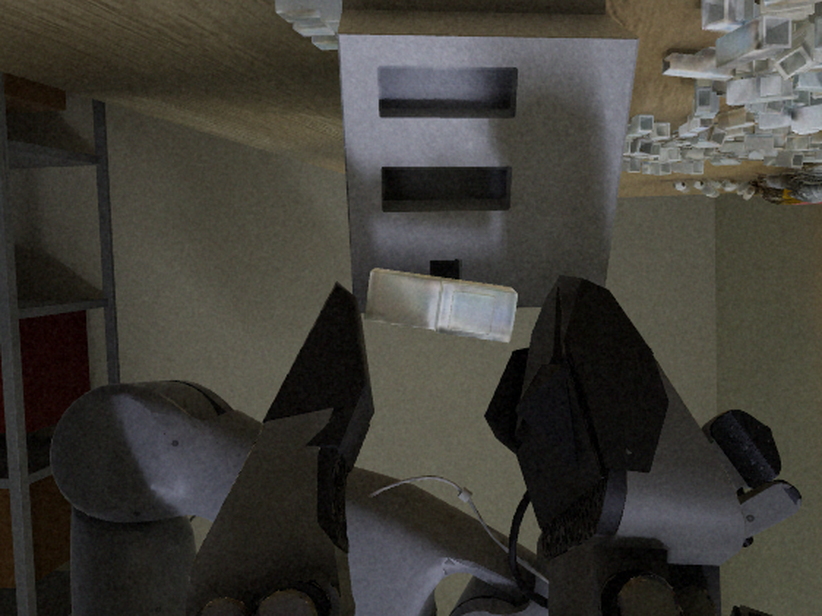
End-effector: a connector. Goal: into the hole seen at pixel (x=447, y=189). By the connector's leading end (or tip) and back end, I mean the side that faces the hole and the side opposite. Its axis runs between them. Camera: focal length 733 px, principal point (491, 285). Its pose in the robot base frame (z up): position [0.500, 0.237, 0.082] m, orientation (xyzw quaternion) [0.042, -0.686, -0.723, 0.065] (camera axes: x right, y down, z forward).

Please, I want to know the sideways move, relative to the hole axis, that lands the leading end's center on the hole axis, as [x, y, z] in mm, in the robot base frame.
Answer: [-3.2, -5.3, -10.3]
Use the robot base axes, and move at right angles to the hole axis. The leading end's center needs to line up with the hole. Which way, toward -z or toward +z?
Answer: -z
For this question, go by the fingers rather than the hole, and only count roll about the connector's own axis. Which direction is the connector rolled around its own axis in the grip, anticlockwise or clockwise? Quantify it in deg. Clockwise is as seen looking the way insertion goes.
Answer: Clockwise, 8 deg
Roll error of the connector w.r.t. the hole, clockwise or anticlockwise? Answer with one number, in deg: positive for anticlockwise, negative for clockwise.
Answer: -9
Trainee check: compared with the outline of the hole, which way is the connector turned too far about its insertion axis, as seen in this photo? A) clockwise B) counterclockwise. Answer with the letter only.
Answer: A
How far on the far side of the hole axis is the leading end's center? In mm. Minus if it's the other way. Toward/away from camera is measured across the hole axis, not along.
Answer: 11
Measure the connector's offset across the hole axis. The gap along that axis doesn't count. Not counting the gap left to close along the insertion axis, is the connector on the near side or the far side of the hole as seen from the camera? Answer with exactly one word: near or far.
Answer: far
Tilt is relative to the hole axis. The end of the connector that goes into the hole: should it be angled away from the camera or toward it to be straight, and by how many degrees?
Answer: Toward the camera, 25°
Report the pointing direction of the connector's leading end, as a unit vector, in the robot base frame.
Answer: [-0.07, 1.00, -0.04]
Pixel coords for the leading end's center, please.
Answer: (440, 301)
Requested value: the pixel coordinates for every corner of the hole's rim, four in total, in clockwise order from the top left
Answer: (380, 167), (512, 166), (509, 210), (382, 212)
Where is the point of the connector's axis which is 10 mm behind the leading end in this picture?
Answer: (441, 308)
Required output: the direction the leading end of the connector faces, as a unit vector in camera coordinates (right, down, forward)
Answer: [-0.08, -0.10, 0.99]
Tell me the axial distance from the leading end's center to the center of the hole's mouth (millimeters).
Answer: 25 mm
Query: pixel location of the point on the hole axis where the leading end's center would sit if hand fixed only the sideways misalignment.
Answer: (459, 244)
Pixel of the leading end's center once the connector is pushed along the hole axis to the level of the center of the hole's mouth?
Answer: (431, 240)
